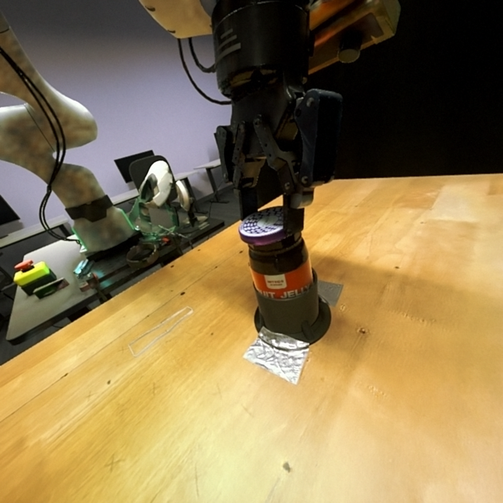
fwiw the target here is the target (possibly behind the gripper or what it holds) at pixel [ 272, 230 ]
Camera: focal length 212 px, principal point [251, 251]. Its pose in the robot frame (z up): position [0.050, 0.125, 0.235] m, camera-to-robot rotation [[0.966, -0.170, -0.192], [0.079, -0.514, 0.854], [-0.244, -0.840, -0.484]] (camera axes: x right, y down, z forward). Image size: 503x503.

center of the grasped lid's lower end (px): [269, 227]
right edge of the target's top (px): [299, 224]
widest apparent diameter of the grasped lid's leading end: 63 px
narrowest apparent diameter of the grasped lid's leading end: 29 px
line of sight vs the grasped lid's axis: 62.9 deg
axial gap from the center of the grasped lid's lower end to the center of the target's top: 5.8 mm
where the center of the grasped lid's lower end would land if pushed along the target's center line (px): [270, 231]
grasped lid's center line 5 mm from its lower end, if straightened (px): [268, 222]
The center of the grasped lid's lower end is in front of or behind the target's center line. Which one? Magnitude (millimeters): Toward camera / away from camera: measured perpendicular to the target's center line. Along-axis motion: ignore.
Can't tell exactly from this view: somewhere between 4.0 mm in front and 7.0 mm behind. A closer look or another angle would help.
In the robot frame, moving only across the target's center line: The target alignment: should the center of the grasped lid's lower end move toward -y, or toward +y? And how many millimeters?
Unclear from this view: somewhere between 2.0 mm -y and 10.0 mm +y. I'd look again from closer, or from another side.
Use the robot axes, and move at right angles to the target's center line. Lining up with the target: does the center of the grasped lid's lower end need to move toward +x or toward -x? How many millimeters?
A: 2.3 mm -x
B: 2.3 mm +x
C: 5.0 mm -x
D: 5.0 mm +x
B
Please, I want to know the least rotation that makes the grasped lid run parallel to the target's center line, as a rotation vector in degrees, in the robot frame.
[-4, 4, 0]
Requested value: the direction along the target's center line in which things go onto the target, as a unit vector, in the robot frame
[0.00, 0.00, -1.00]
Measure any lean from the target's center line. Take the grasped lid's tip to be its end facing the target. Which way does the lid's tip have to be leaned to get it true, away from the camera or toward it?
Toward
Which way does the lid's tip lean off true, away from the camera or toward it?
Away
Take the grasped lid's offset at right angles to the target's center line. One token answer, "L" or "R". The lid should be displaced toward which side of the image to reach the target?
R
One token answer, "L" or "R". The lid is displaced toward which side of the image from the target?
L
